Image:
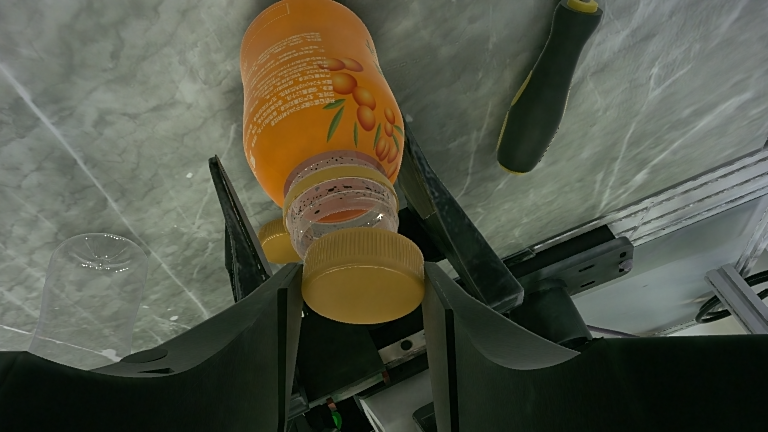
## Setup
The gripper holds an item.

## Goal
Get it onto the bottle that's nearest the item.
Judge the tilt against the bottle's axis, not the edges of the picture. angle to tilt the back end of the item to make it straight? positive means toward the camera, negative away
-2°
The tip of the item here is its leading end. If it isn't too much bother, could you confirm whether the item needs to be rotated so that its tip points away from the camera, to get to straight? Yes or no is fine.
No
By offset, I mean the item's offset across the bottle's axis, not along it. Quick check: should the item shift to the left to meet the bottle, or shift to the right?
It should shift to the left.
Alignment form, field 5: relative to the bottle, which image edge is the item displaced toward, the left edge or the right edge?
Right edge
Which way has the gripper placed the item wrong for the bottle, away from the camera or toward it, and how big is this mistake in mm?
Away from the camera, 8 mm.
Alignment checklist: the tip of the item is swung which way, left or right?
right
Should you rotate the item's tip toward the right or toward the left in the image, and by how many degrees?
Toward the left, 12°
